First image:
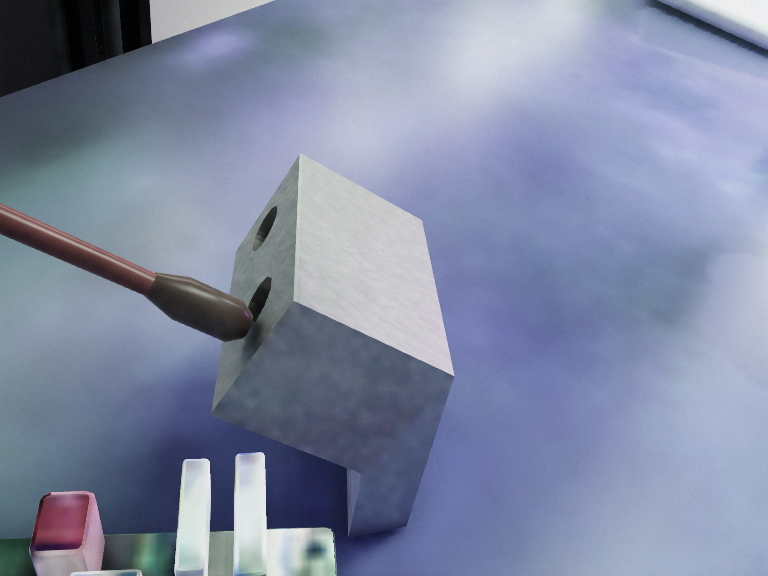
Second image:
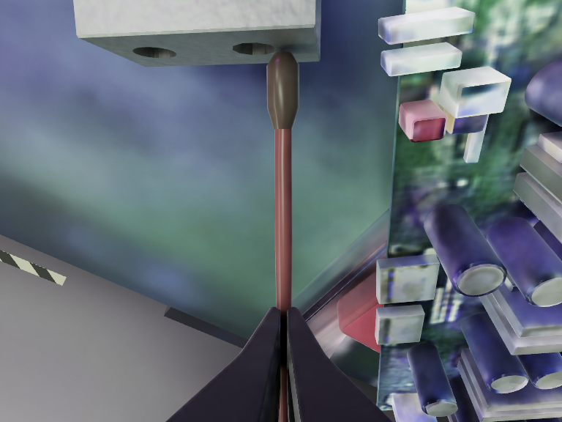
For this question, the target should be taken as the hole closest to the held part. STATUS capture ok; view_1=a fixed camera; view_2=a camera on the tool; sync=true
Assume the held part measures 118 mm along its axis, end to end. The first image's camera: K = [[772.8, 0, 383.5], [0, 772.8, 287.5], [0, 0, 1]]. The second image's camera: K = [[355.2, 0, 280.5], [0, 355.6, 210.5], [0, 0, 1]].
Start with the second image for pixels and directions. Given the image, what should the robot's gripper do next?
Shift the held part 7.7 mm left. Then slide it straight in.
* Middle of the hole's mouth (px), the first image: (257, 303)
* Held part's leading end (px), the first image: (246, 326)
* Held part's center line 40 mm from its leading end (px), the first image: (43, 237)
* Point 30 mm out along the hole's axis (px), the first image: (115, 238)
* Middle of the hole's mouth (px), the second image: (254, 49)
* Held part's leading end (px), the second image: (282, 53)
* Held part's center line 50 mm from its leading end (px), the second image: (283, 233)
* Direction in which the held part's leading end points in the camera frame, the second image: [-0.01, -0.98, -0.17]
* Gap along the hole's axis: 1.3 mm
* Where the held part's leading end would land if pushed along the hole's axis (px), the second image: (282, 48)
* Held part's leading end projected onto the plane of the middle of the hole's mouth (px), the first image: (252, 329)
